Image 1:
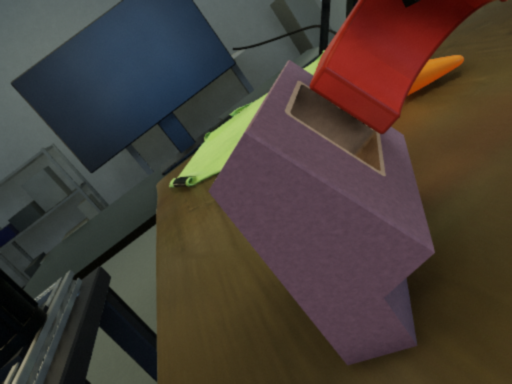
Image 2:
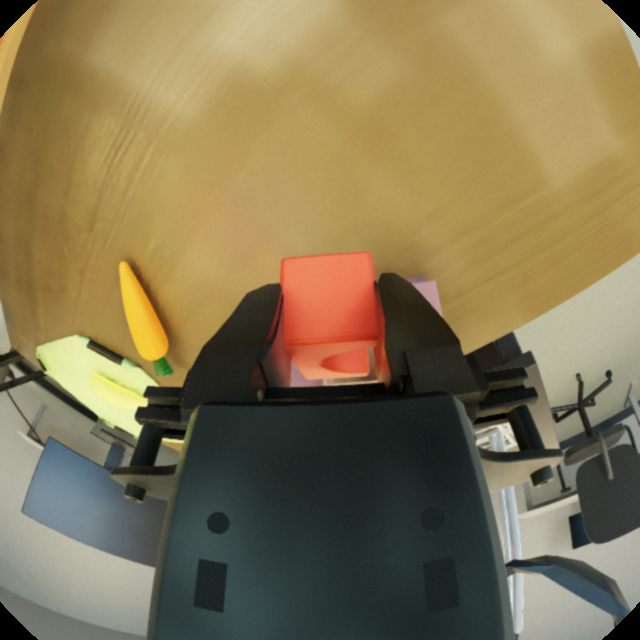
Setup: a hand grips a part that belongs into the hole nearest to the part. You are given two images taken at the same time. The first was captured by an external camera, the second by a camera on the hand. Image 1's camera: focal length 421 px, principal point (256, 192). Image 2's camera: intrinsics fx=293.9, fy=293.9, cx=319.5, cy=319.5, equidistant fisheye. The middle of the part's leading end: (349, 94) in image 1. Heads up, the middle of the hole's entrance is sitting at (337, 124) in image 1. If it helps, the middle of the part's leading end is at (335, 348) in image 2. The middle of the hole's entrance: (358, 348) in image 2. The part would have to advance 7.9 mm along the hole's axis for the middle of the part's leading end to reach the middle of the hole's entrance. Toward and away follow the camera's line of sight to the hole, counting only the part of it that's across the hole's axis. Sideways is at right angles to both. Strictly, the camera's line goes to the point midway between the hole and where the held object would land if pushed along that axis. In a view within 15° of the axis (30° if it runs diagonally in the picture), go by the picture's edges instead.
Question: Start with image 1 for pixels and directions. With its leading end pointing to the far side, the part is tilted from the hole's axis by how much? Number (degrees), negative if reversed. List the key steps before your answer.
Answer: If it were straight, the part would be seen about 76° from end-on
It's seen about 68° from end-on
Its tail end leans 76 - 68 = 8° to the near side, so its leading end points to the far side
=> +8

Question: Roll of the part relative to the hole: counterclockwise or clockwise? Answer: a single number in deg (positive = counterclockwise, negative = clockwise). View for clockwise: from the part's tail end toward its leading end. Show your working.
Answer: Across its leading end, its midline runs from (314, 71) to (383, 116)
Matched to the hole, that would run from (314, 71) to (383, 117)
So it's rolled about 1° counterclockwise
=> +1

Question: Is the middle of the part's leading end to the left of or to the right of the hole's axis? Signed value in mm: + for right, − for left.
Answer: -2.9

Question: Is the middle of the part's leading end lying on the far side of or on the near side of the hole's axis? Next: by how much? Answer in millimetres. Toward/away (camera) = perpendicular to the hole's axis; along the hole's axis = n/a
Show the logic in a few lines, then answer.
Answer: Image 1: leading end at (349, 94), hole at (337, 124)
Image 2: leading end at (335, 348), hole at (358, 348)
Let g be the gap along the axis, d the offset away from image 1's camera, and s the offset to the right in image 1
s ≈ -2.9 mm
In image 1 it looks 10.6 mm out along the axis: 0.95 g + 0.3 d = 10.6
In image 2 it looks -10.2 mm across the axis (right is positive): -0.85 d + 0.52 s = -10.2
Solving: g = 7.9 mm, d = 10.2 mm
=> 10.2 mm to the far side

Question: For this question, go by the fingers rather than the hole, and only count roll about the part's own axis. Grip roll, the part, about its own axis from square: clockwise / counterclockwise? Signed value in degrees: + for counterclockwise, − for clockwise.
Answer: 0
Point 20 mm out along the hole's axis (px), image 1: (374, 74)
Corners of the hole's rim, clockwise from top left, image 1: (301, 83), (376, 132), (381, 172), (289, 113)
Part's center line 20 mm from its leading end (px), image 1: (385, 47)
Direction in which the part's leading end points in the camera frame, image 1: [-0.45, 0.62, 0.64]
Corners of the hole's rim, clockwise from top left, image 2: (324, 320), (389, 312), (395, 378), (326, 384)
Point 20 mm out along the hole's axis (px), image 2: (352, 336)
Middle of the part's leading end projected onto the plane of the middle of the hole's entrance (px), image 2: (338, 352)
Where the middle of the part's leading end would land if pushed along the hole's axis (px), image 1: (336, 112)
